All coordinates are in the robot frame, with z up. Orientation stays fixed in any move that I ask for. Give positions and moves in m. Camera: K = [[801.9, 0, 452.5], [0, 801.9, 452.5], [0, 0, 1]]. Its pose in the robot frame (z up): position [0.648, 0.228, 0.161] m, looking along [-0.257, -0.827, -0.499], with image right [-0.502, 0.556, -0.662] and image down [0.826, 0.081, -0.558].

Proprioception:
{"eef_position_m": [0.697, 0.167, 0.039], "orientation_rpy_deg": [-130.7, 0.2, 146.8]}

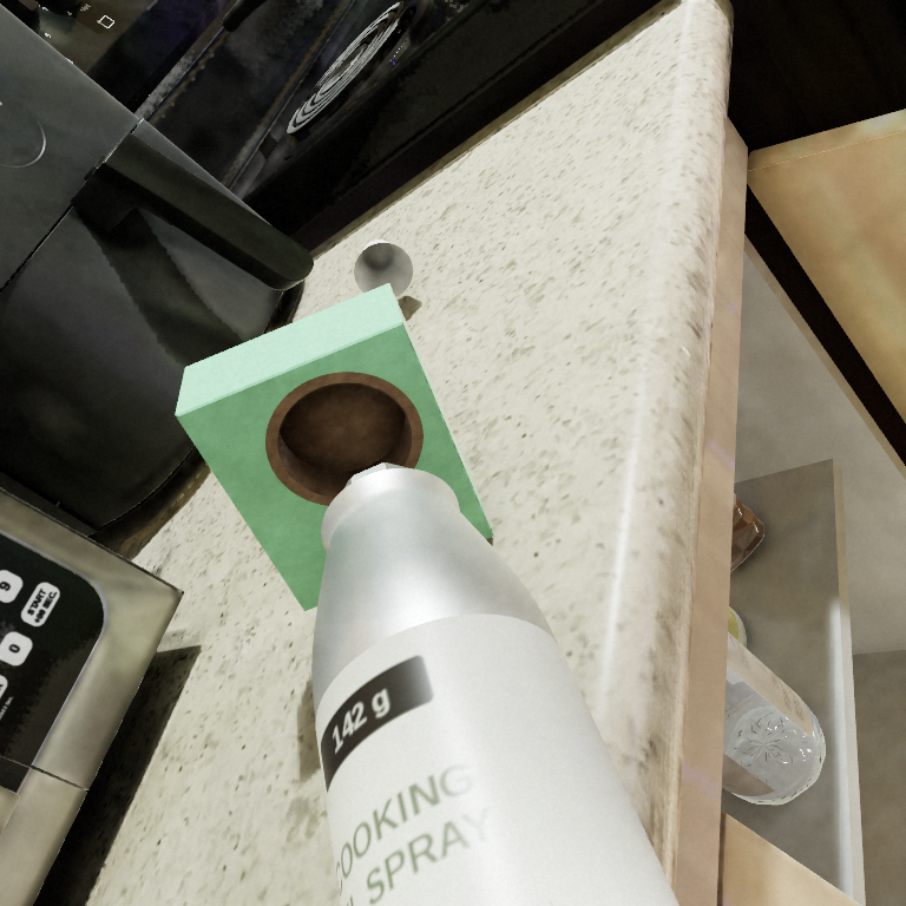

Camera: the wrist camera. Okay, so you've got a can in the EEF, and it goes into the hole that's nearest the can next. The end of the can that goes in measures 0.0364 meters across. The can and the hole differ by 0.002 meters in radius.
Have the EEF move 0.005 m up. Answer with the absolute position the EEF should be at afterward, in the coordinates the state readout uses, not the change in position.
[0.697, 0.167, 0.044]

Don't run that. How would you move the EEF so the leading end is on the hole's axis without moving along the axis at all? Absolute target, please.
[0.703, 0.163, 0.043]
